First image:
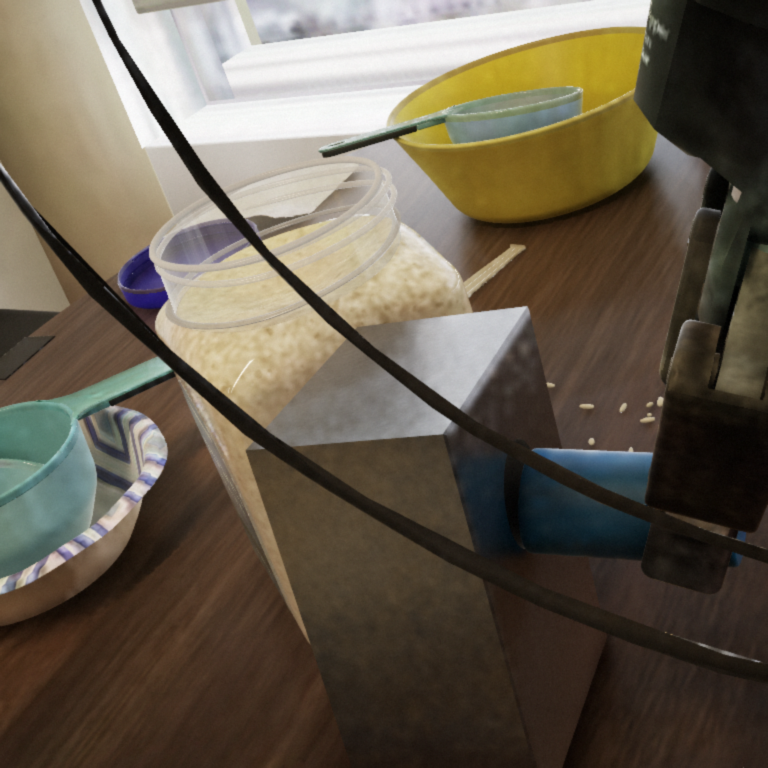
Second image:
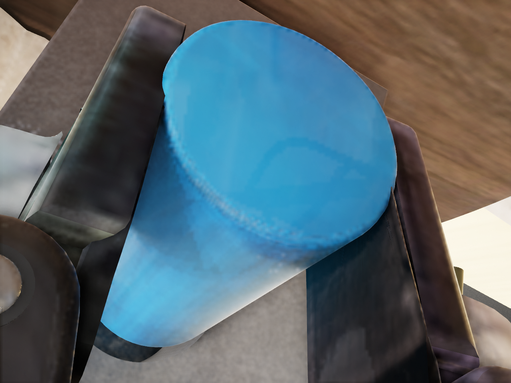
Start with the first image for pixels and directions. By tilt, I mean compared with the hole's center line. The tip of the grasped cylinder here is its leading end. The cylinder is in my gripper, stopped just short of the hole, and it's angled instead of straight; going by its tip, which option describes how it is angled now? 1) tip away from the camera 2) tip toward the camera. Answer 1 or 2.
2

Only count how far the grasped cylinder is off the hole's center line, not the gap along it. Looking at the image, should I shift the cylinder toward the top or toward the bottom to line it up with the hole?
Shift it toward the top of the image.

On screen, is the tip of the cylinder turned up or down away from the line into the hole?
up

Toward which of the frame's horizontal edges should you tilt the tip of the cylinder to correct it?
Toward the bottom edge
